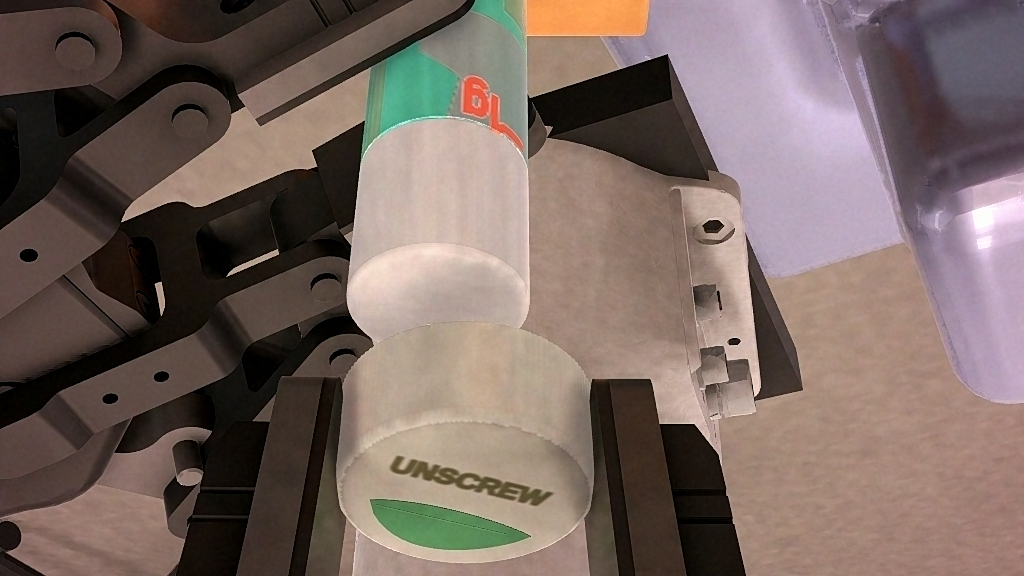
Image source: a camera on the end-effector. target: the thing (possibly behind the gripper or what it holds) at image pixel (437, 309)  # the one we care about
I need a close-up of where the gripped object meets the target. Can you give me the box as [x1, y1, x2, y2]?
[290, 170, 670, 550]
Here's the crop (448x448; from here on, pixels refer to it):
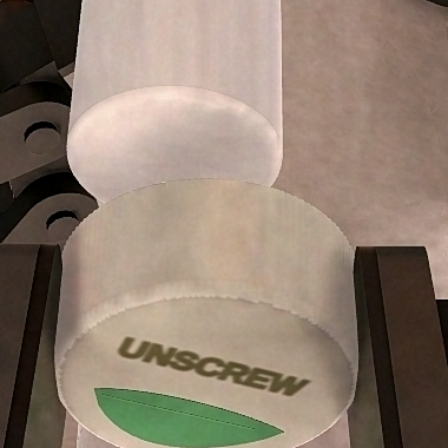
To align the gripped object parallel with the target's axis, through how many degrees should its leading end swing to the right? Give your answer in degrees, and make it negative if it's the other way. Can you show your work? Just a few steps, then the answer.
Leading end at x=208, y=276
10 mm back along its center line: x=207, y=353
If it were straight, that would be at x=205, y=358
The difference has a component of 1.1 px to the right
At about 9.8 px/mm, that's 1.1 / 9.8 = 0.1 mm
Its rear end leans asin(0.1 / 10) = 1° that way, so its leading end points to the left
Answer: 1
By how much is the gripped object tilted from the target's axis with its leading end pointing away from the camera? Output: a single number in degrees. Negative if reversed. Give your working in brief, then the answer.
If it were straight, the gripped object would be seen about 57° from end-on
It's seen about 52° from end-on
Its rear end leans 57 - 52 = 5° nearer to the camera, so its leading end points further from the camera
Answer: 5
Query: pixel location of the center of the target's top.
x=174, y=164
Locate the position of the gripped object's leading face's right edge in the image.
x=356, y=280
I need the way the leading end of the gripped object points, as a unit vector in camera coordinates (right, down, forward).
[-0.01, -0.72, 0.69]
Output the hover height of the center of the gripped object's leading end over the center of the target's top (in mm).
14.9
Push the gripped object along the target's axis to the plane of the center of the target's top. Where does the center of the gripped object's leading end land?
x=212, y=165
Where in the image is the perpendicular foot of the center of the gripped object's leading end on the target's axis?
x=168, y=275
